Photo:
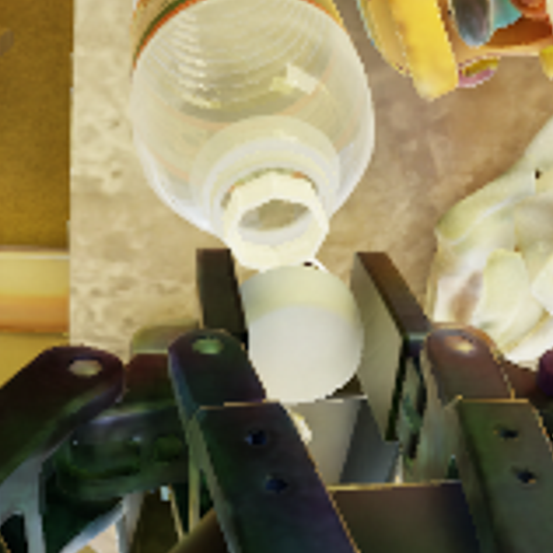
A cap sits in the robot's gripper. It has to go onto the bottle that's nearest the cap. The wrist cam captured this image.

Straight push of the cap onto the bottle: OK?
Not yet. Tilt the cap's rear end 7 deg farther from the camera, pivoting on its leading end. Shift the cap 0.0037 m closer to the camera. Then slide it straight on.
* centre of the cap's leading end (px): (289, 321)
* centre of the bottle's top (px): (277, 234)
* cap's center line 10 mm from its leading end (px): (295, 353)
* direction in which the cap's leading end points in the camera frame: [-0.02, -0.57, 0.82]
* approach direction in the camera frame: [-0.04, -0.67, 0.74]
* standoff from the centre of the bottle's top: 0.0231 m
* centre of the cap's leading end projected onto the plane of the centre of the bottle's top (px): (274, 247)
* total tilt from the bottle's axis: 7 deg
